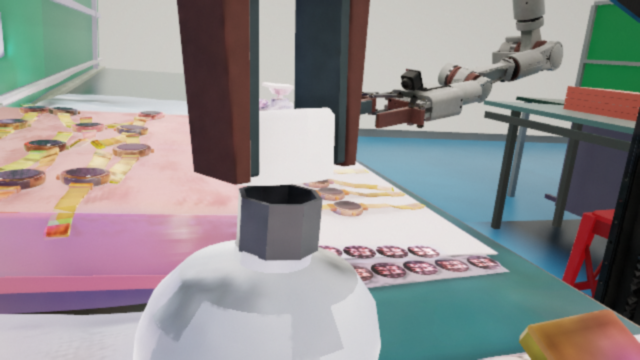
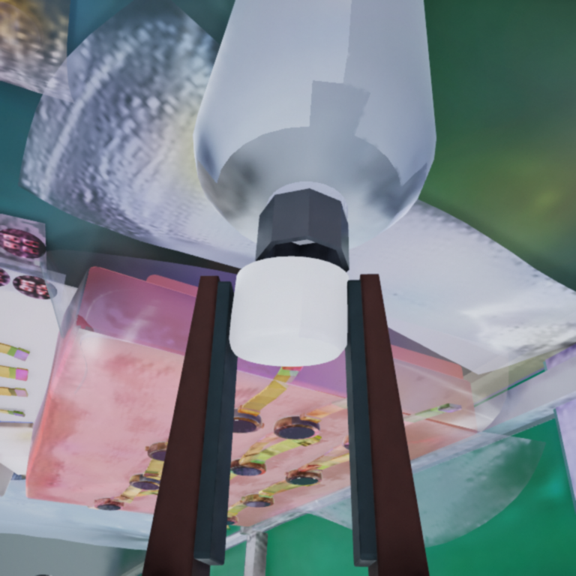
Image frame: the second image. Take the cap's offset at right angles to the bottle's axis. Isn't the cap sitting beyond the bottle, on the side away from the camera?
Yes
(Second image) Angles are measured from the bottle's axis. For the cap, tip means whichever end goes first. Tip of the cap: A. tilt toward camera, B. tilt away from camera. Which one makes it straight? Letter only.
B
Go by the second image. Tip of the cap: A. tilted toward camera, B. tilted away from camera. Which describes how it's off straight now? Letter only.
A
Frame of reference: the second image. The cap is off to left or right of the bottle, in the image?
Left
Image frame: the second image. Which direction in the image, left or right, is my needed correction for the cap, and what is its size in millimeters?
Right, 2.4 mm
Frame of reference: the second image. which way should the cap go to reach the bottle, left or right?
right
